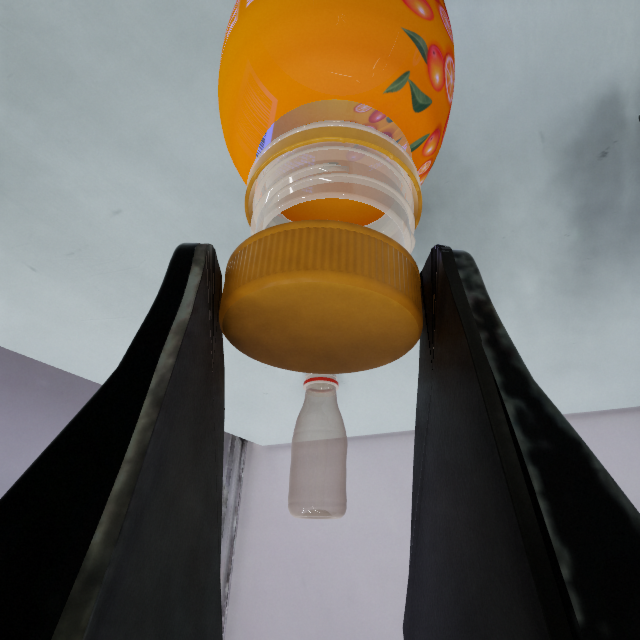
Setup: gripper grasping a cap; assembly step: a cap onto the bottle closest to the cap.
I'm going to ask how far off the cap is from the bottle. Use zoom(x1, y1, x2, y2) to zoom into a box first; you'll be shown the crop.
zoom(170, 80, 460, 370)
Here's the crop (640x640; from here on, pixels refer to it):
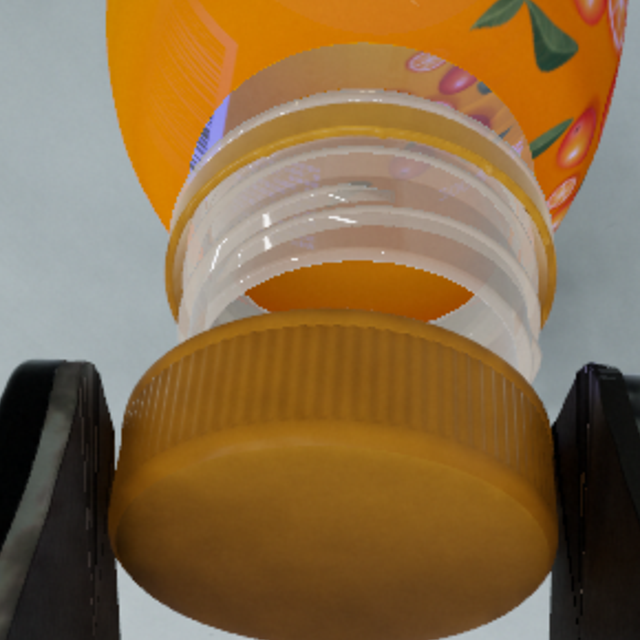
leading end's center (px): [336, 458]
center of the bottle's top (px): [357, 385]
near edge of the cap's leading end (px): [336, 306]
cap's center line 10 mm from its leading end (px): [331, 551]
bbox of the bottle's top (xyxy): [184, 249, 532, 481]
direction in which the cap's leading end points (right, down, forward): [0.04, -0.87, 0.50]
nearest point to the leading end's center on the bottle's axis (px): [357, 445]
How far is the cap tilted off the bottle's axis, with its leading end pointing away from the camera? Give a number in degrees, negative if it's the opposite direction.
-1
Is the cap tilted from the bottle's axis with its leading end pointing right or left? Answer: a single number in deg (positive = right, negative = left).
1
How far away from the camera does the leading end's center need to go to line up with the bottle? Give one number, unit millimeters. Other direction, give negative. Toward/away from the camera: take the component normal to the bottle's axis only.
-2.1
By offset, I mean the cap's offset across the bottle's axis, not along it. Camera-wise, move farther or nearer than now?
Nearer
